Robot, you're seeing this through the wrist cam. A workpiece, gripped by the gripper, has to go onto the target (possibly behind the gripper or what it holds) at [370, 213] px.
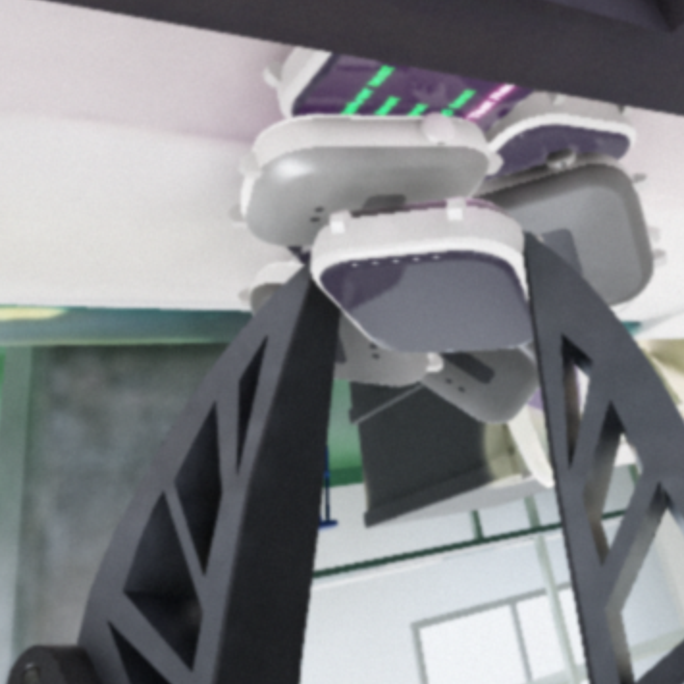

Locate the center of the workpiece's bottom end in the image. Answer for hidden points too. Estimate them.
[437, 252]

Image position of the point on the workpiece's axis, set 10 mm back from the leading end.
[436, 302]

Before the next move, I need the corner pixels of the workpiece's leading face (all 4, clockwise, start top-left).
[314, 207], [501, 185], [543, 289], [389, 302]

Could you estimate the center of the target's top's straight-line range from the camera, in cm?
14.5 cm

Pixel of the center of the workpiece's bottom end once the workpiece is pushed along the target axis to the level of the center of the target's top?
[427, 207]

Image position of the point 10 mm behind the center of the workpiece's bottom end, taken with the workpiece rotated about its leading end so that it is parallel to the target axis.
[449, 303]

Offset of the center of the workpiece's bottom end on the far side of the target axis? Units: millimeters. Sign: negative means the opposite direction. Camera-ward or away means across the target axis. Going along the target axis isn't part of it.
+2.7

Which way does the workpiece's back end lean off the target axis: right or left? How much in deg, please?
14 deg left

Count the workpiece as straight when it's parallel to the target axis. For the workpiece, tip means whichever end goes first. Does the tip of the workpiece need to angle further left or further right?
Further left

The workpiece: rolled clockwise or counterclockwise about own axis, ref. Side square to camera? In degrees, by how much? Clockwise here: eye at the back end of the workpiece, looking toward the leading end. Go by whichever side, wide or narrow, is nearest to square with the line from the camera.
17 deg counterclockwise

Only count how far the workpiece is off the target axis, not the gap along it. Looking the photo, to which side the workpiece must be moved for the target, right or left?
Left

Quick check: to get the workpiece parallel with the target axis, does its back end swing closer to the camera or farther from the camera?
Farther

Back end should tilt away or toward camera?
away

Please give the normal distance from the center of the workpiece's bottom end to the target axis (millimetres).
11.2
